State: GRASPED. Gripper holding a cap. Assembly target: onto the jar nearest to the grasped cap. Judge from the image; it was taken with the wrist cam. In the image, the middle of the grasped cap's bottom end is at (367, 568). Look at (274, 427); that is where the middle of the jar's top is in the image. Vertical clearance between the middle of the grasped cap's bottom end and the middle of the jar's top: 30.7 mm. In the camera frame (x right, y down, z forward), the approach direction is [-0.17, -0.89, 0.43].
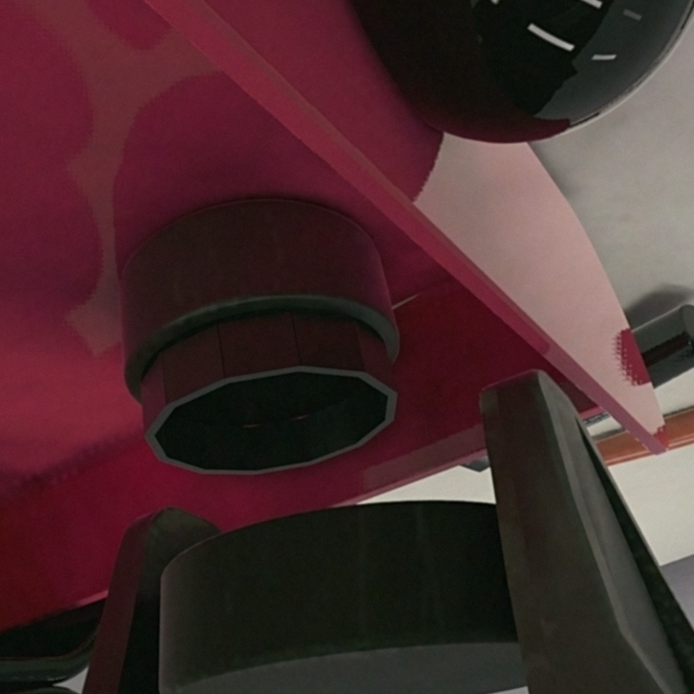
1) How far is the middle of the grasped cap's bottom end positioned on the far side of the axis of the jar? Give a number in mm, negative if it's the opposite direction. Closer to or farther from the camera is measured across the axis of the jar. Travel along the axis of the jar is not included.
-25
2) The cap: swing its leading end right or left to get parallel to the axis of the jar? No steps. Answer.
Left
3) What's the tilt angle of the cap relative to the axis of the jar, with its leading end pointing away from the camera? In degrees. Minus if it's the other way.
3
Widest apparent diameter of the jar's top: 253 px
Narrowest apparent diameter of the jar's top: 99 px
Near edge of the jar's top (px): (259, 370)
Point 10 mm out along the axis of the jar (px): (283, 485)
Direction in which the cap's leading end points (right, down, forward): [-0.08, -0.87, 0.48]
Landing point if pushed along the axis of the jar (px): (322, 344)
